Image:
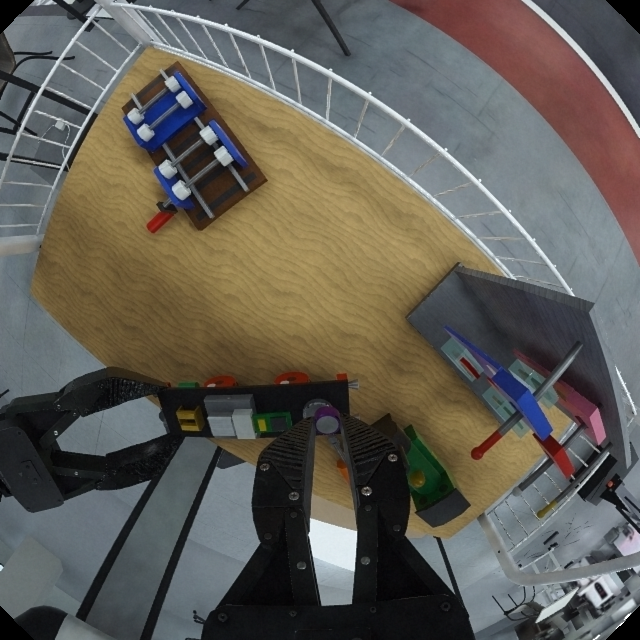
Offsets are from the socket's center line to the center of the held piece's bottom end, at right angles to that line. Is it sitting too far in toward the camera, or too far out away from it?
Too far in toward the camera
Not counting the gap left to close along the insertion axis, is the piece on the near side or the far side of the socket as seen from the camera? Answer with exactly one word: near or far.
near
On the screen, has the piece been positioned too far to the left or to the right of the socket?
It has been positioned too far to the right.
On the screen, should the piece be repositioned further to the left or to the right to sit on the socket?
It should be repositioned further to the left.
